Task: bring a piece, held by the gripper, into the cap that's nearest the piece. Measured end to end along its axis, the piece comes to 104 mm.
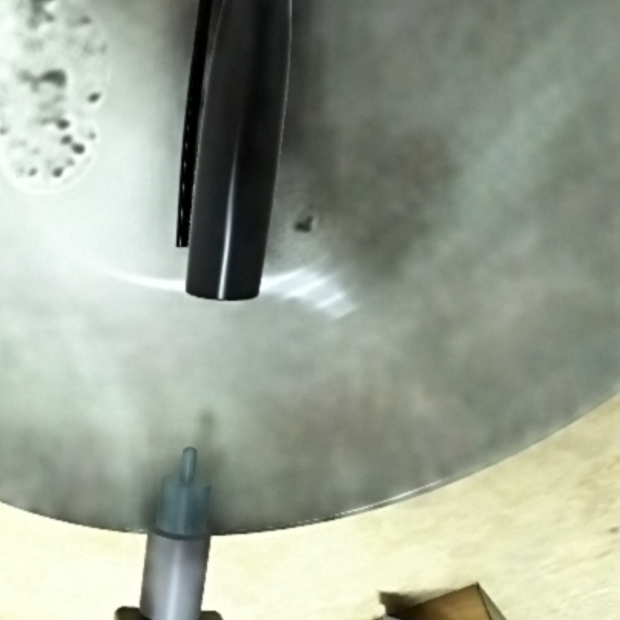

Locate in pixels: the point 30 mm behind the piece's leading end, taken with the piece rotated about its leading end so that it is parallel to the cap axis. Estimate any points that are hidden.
(175, 584)

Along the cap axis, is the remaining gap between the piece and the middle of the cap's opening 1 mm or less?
No

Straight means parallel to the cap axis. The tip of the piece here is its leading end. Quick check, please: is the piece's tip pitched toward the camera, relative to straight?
No

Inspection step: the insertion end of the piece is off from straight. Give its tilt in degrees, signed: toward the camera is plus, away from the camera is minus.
-8.6°

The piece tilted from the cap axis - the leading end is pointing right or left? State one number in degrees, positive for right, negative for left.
+0.7

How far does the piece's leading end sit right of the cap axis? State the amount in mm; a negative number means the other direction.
-2.3

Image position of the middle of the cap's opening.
(221, 293)

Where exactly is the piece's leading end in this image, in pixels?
(190, 446)

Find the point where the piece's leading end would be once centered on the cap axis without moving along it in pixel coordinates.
(202, 451)

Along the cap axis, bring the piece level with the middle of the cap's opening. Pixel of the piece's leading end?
(207, 291)

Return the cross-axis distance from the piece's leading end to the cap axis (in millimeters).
3.0 mm
